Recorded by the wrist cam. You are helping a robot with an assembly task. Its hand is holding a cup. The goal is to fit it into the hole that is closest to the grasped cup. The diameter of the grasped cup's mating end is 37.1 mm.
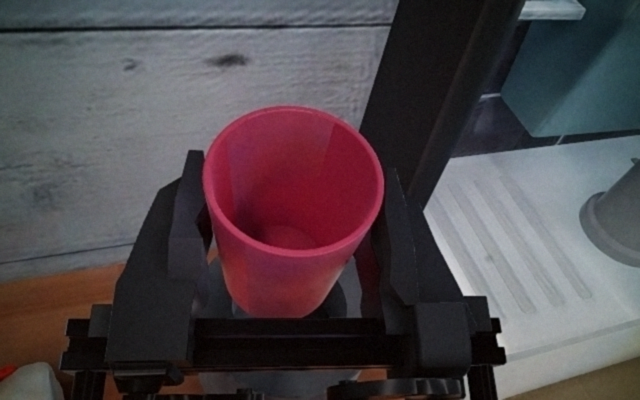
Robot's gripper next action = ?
Tilt the cup's back end 8.3 degrees farther from the camera, pivoting on its leading end. Move the cup 6 mm right and 4 mm farther from the camera. Then push it straight in.
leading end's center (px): (278, 271)
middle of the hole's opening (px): (290, 303)
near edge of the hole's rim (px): (278, 357)
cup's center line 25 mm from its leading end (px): (285, 234)
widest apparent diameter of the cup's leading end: 108 px
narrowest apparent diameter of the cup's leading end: 99 px
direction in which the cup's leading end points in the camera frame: [-0.14, 0.52, 0.84]
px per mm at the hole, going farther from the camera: 2.5

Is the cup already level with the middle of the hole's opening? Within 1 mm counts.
no
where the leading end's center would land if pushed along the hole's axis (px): (270, 308)
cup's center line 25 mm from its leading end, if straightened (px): (288, 224)
